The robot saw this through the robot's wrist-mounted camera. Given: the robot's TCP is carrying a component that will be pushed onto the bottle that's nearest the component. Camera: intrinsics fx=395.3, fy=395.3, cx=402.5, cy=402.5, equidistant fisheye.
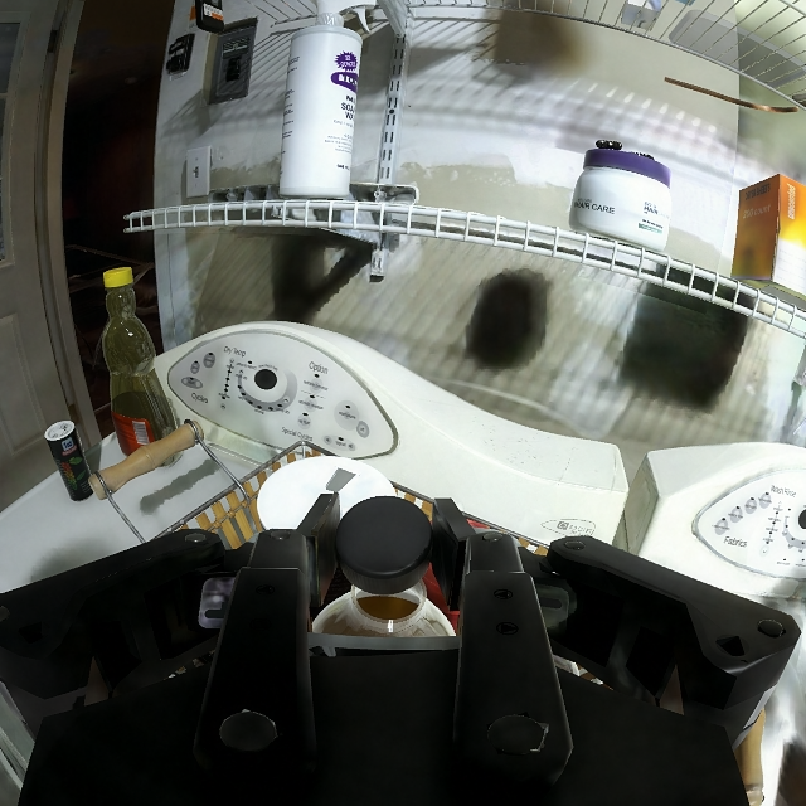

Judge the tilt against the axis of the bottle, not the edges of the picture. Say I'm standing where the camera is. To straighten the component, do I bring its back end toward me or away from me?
Away

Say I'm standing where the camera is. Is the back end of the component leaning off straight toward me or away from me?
Toward

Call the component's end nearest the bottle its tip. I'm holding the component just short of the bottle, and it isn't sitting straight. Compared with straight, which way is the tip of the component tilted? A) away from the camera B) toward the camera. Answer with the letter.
A

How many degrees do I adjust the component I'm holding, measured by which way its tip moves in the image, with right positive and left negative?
-3°

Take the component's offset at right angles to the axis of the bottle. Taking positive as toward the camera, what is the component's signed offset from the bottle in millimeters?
-4 mm

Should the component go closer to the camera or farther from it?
Closer

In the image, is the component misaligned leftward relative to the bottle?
Yes
